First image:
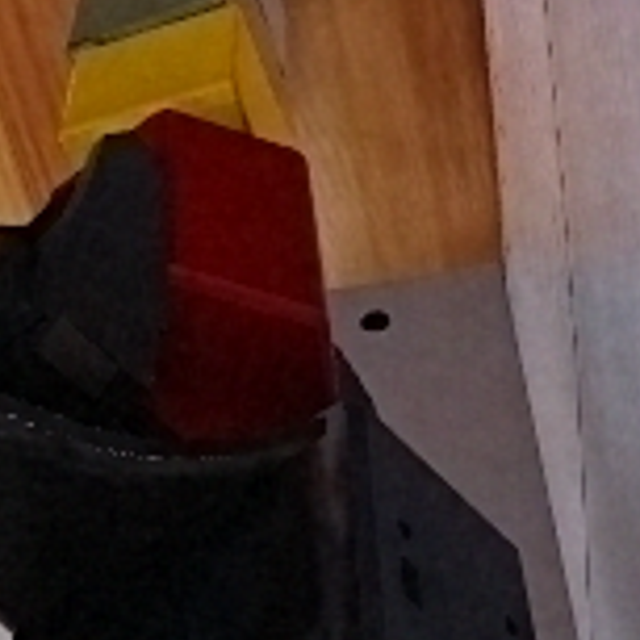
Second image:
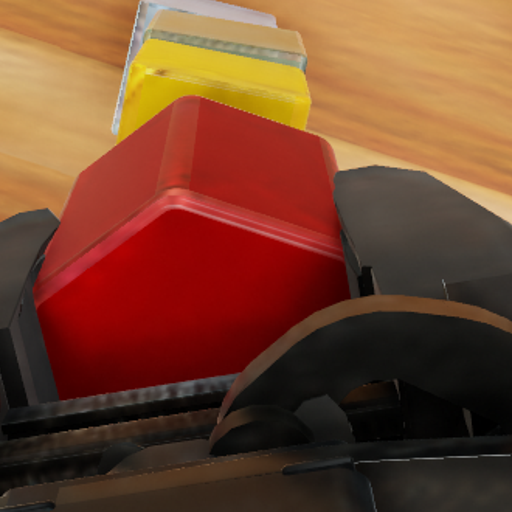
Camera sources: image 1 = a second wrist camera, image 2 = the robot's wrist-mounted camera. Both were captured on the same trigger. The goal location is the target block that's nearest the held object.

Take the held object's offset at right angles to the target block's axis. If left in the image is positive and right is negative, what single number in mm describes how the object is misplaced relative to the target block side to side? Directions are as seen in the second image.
-2.8 mm
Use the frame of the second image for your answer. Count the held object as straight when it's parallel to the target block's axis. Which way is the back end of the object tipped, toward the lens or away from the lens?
Away from the lens
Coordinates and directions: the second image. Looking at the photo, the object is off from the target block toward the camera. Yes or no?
No
